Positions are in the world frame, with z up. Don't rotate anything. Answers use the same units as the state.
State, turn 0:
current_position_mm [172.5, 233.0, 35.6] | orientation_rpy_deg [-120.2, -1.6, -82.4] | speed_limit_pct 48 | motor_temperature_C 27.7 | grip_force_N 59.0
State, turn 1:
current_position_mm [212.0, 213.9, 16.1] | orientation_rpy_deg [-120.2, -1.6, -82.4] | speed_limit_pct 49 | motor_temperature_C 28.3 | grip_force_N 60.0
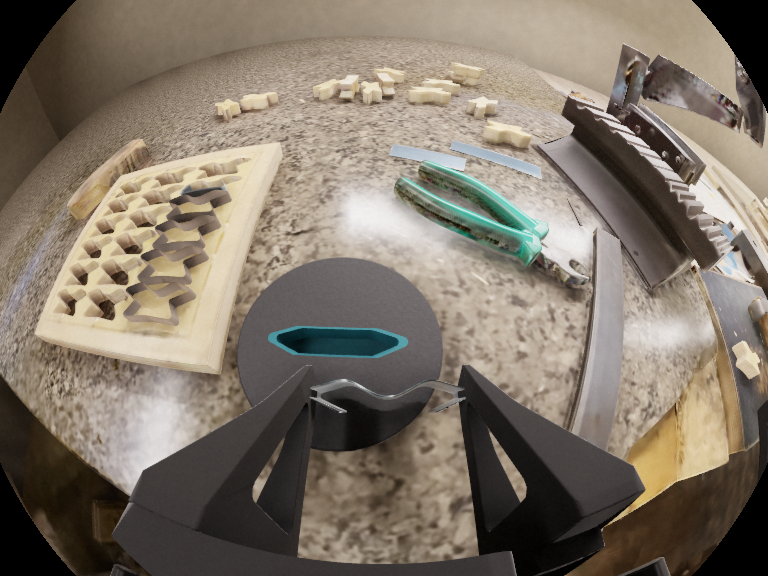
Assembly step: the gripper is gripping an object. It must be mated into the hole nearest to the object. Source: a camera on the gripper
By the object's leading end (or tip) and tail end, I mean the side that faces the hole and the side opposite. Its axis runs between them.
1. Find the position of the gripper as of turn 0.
[172.5, 233.0, 35.6]
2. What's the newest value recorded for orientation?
[-120.2, -1.6, -82.4]
